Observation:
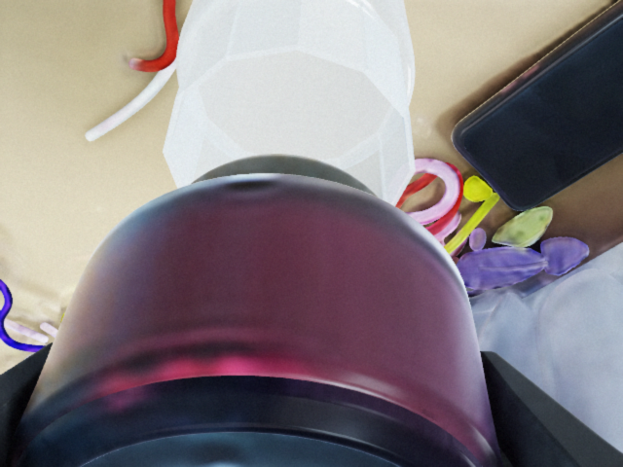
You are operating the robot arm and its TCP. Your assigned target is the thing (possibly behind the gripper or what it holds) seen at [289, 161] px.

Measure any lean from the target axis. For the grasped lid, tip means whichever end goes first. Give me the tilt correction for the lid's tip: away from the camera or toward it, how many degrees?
Toward the camera, 4°

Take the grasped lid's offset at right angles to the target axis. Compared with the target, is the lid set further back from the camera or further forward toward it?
Further forward
